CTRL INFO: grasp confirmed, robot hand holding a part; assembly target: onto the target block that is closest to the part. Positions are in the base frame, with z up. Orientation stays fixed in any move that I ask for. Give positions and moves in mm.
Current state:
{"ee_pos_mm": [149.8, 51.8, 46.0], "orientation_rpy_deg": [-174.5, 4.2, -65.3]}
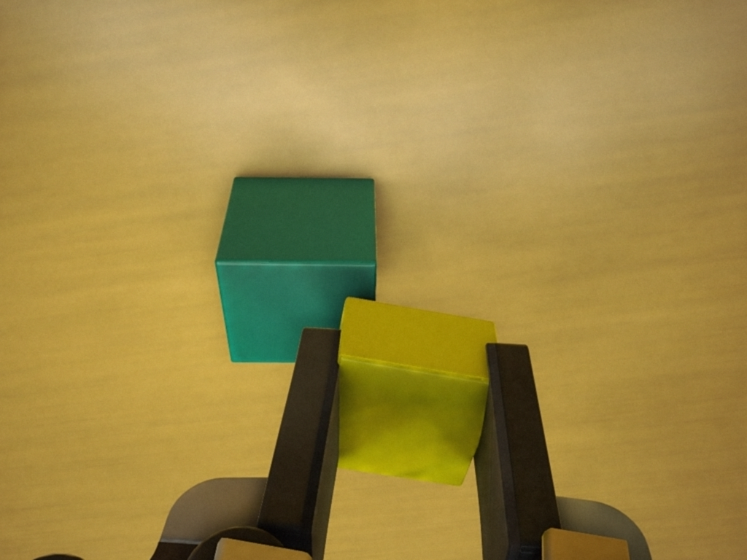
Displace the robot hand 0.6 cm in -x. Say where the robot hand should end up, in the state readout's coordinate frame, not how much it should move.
[143.8, 51.8, 46.0]
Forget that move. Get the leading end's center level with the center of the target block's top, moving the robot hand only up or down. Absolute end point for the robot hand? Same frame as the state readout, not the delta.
[149.8, 51.8, 33.7]
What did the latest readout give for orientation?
[-174.5, 4.2, -65.3]
